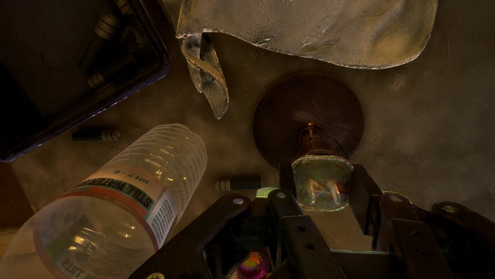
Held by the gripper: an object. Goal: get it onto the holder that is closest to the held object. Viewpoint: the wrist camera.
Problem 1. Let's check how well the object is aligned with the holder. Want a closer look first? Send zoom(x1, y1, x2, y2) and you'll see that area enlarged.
zoom(280, 130, 390, 240)
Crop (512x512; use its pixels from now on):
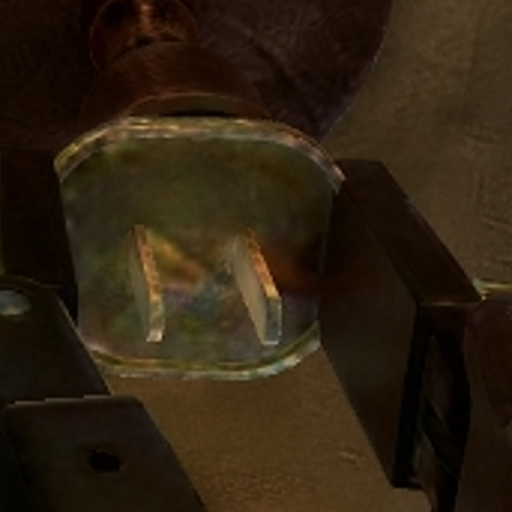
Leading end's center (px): (187, 244)
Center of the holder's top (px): (193, 204)
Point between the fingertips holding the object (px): (182, 224)
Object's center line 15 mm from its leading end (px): (208, 308)
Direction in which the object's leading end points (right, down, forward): [0.07, -0.34, 0.94]
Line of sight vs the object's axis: 30°
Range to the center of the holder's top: 17.9 cm
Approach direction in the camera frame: [0.09, -0.34, 0.94]
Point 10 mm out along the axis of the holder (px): (205, 242)
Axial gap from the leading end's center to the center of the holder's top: 6.6 mm
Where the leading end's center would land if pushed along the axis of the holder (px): (180, 219)
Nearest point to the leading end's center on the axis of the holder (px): (201, 228)
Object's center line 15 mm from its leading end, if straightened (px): (206, 307)
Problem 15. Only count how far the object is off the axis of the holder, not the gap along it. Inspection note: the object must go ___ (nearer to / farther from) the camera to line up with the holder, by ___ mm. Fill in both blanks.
Nearer to, 1.6 mm
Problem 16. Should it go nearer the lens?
Yes
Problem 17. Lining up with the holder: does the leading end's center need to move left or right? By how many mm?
Right, 2.1 mm
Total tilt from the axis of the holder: 1°
